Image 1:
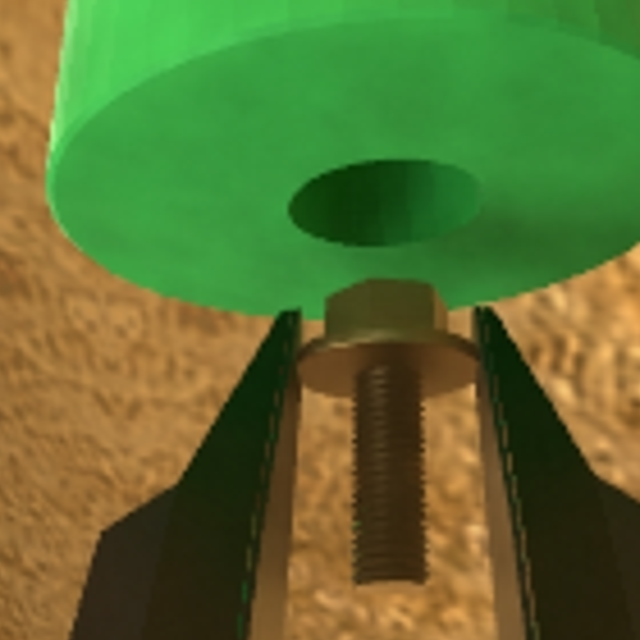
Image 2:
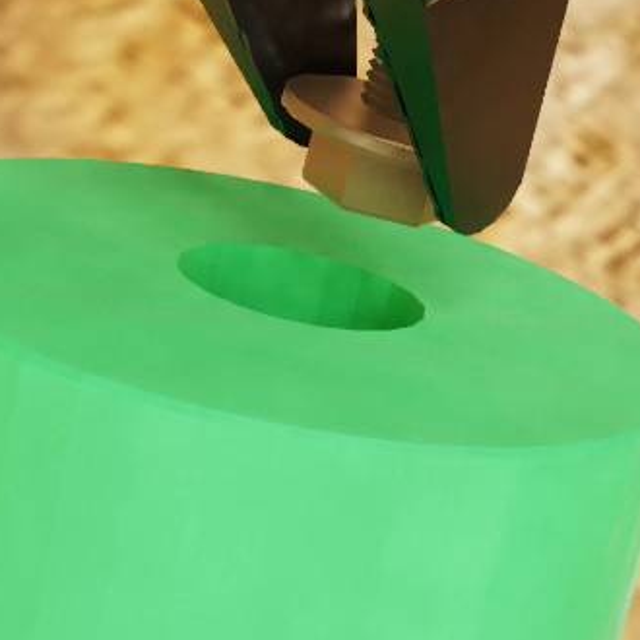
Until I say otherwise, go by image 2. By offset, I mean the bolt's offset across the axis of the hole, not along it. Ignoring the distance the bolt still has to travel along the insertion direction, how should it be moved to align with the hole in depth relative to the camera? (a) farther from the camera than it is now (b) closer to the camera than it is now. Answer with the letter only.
b
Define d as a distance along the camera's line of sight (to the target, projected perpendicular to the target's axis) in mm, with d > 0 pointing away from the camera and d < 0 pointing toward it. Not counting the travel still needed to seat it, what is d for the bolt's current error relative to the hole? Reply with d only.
4.2
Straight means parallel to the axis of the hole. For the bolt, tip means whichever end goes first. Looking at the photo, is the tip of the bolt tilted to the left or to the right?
To the left.
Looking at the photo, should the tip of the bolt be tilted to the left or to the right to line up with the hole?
To the right.
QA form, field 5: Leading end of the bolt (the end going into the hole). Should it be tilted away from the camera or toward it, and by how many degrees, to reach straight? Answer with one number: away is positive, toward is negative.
-3.1°
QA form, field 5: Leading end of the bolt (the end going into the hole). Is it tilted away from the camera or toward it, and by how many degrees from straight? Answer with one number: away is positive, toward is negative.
3.1°
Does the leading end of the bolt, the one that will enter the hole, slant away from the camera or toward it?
away
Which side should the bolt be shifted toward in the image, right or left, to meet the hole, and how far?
Left, 4.5 mm
